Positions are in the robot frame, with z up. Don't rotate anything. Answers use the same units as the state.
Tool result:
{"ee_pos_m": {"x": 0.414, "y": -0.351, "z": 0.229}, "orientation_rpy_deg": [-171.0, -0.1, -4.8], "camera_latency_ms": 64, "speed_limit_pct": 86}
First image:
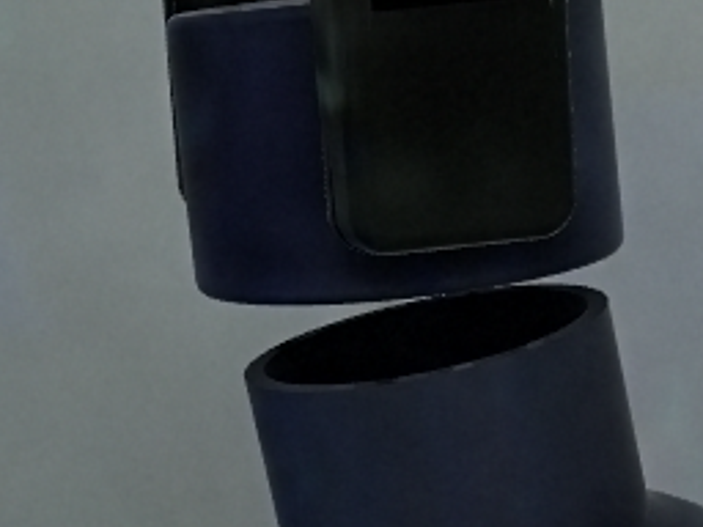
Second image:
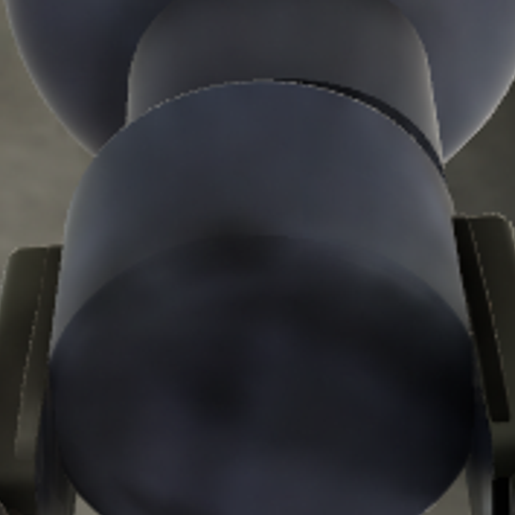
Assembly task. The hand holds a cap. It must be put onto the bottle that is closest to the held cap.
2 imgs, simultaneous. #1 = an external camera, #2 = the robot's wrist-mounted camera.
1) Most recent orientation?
[-171.0, -0.1, -4.8]
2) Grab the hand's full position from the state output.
{"x": 0.414, "y": -0.351, "z": 0.229}
